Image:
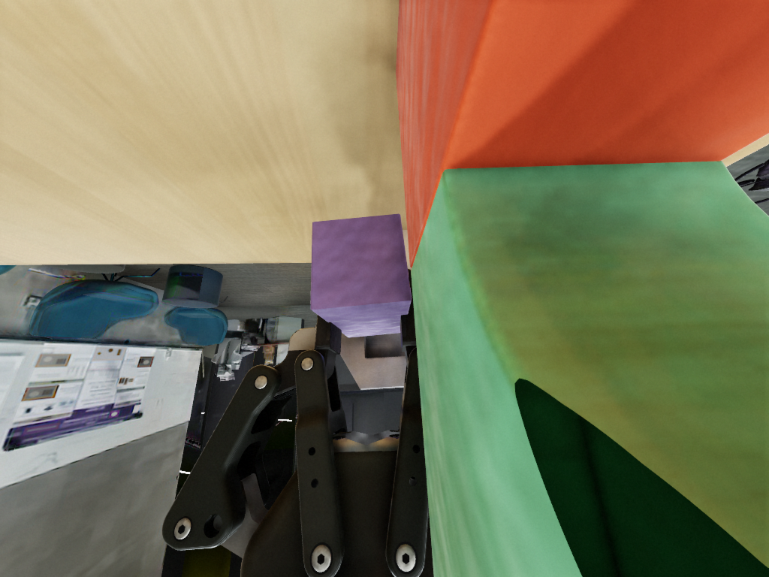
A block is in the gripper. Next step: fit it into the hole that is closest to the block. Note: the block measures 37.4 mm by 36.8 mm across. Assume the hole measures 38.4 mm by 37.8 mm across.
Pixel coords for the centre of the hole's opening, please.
(390, 328)
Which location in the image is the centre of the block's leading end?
(373, 307)
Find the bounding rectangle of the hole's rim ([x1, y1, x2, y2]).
[363, 300, 420, 358]
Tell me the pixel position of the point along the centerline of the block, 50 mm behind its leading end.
(365, 281)
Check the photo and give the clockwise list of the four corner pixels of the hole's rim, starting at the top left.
(363, 303), (415, 300), (420, 355), (364, 358)
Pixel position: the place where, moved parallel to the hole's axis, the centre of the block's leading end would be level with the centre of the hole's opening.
(374, 309)
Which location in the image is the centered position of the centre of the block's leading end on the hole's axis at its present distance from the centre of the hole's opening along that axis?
(391, 327)
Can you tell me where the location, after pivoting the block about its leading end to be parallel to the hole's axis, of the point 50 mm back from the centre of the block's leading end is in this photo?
(368, 287)
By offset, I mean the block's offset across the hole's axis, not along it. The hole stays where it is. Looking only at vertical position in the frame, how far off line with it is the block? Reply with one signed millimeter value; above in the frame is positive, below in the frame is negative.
+13.2 mm
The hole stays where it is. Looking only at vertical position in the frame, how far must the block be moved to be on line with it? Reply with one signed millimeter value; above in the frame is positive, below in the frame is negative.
-13.2 mm
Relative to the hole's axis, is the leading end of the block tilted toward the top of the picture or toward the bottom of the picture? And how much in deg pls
Down, 3 deg
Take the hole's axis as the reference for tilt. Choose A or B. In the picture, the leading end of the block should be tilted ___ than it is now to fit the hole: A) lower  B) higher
B
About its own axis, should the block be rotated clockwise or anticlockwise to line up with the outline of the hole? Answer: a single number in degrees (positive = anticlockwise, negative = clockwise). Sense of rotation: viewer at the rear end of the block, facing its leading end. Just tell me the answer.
-2
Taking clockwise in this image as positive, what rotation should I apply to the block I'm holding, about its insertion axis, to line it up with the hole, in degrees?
+2°
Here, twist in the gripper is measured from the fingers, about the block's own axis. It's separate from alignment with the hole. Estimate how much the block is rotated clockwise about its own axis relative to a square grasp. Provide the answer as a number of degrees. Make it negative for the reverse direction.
-3
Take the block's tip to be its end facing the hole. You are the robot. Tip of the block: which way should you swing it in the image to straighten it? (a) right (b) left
b
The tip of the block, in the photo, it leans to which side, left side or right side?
right
